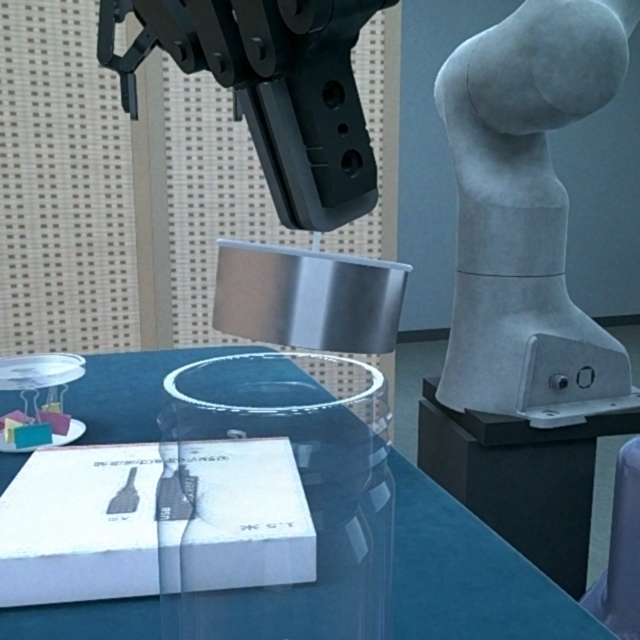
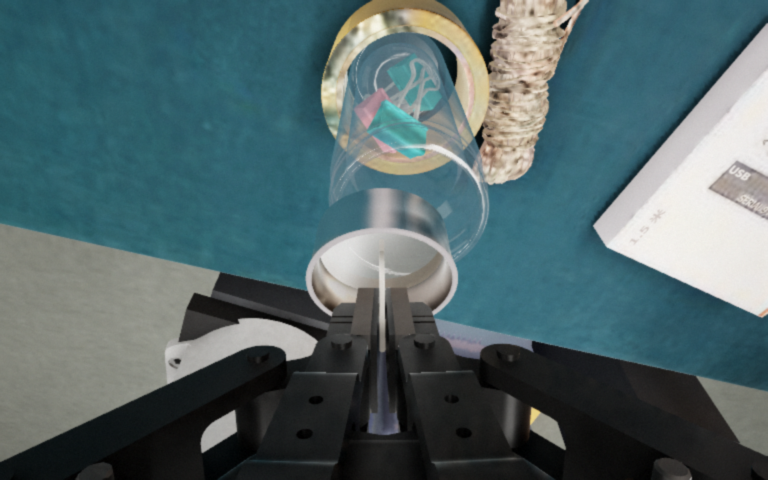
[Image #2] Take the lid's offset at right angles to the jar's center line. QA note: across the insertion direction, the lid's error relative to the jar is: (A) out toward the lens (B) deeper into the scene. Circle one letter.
B

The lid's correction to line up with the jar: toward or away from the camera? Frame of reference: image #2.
Toward

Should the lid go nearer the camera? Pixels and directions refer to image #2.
Yes

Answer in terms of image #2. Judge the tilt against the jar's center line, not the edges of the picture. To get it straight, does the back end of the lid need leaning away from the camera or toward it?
Toward the camera

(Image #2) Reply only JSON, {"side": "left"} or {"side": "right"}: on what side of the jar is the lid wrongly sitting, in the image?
{"side": "left"}
